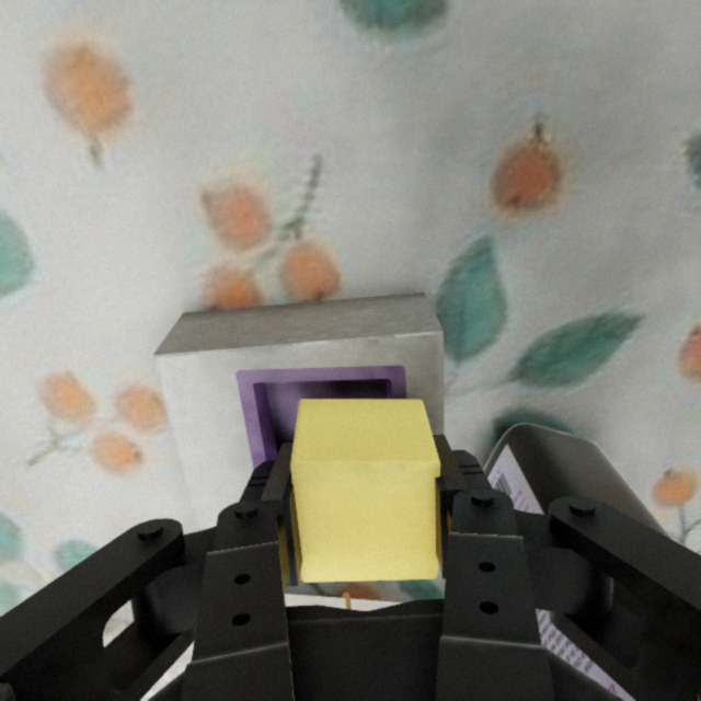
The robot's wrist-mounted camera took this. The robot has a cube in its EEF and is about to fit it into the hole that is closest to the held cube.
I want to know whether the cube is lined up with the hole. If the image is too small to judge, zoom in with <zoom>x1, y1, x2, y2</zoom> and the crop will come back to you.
<zoom>170, 360, 490, 680</zoom>
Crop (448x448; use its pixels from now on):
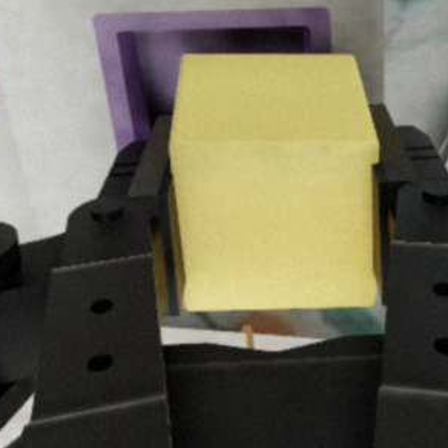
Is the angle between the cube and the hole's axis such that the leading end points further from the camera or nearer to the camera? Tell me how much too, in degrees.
further, 4°
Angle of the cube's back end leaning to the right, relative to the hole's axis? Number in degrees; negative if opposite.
-2
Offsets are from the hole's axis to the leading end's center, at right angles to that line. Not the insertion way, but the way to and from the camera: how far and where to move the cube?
3.3 mm closer to the camera
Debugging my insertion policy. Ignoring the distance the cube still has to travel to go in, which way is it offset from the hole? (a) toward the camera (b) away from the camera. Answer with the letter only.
b
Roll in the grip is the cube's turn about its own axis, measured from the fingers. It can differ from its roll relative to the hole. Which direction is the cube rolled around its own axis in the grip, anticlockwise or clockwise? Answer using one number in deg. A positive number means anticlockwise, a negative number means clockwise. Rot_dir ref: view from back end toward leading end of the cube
-1
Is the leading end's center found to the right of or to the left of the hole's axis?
right
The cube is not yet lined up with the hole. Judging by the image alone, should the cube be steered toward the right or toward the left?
Toward the left
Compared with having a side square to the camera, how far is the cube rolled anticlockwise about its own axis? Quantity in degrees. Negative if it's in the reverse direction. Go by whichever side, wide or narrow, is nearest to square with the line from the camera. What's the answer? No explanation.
1
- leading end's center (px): (272, 128)
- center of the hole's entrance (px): (222, 109)
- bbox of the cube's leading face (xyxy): [181, 43, 356, 205]
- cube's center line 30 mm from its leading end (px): (275, 216)
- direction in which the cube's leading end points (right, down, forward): [0.00, -0.35, 0.94]
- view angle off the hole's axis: 34°
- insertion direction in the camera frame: [-0.03, -0.42, 0.91]
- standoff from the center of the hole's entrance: 3.3 mm
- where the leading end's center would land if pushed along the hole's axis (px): (271, 119)
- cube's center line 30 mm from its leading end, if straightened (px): (282, 226)
